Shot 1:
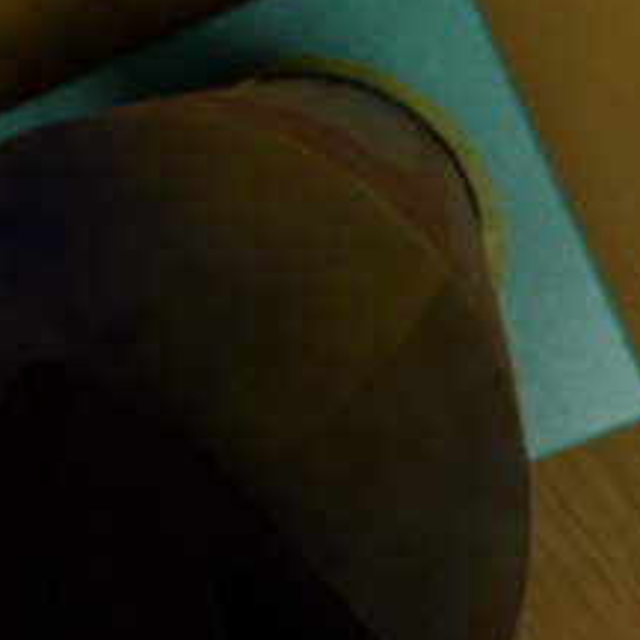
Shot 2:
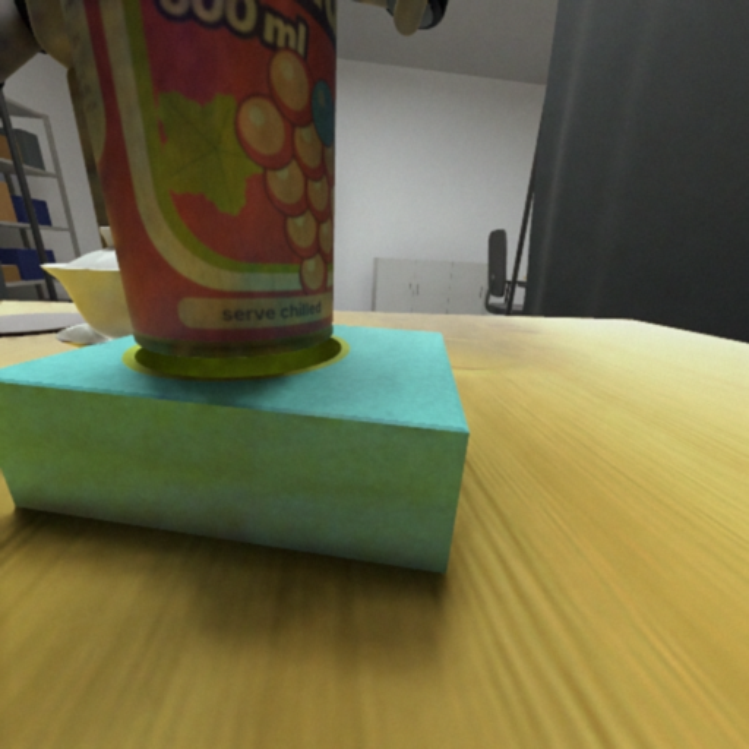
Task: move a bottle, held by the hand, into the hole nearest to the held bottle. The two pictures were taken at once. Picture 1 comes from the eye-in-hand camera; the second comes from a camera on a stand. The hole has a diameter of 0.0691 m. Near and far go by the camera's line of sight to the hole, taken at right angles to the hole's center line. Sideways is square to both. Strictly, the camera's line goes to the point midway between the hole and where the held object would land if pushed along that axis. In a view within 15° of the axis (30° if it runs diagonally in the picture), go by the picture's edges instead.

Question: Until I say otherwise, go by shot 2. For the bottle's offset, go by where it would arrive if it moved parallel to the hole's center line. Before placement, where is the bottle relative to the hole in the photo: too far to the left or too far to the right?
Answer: It's too far to the left.
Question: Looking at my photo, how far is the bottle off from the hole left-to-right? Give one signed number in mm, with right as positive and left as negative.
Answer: -1.3 mm
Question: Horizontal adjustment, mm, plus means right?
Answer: 1.3 mm
